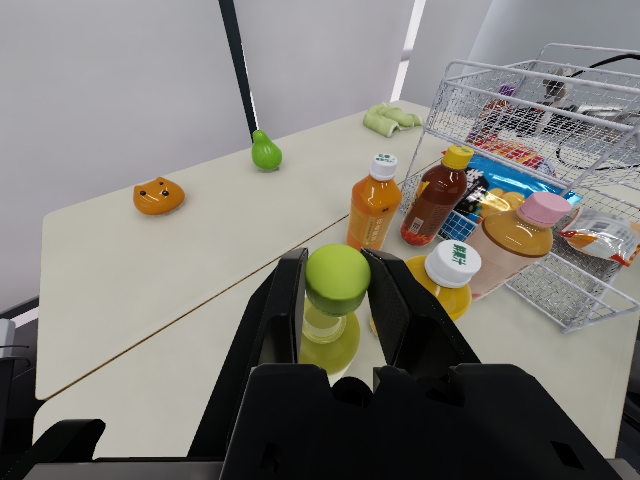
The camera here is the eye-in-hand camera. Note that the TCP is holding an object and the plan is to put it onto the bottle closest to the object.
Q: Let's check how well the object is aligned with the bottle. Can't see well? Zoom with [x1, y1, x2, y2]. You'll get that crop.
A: [280, 250, 380, 350]
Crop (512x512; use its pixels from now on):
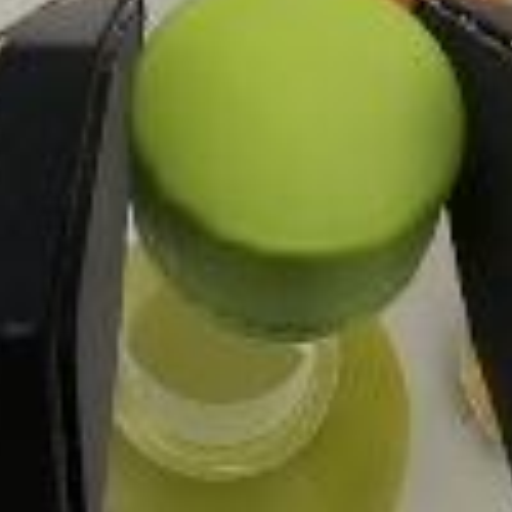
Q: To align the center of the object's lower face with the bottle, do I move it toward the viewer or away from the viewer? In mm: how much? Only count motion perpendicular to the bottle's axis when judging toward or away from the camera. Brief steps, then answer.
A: Leading end at [281, 192], bottle at [219, 296]
Gap along the axis ≈ 25.8 mm
Pushed straight on, it lands at [268, 294]
Its miss has a component of 6.8 px away from the viewer
Scale that way ≈ 8.39 px/mm
Offset = 6.8 / 8.39 = 0.8 mm
=> Toward, 0.8 mm
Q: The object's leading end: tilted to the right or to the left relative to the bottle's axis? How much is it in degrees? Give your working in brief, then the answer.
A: Leading end at [281, 192]
10 mm back along its center line: [288, 141]
If it were straight, that would be at [287, 141]
The difference has a component of 1.5 px to the right
At about 11.12 px/mm, that's 1.5 / 11.12 = 0.1 mm
Its upper end leans asin(0.1 / 10) = 1° that way, so its leading end points to the left
=> Left, 1 deg
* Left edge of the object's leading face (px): [132, 178]
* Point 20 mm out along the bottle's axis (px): [221, 221]
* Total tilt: 1 deg
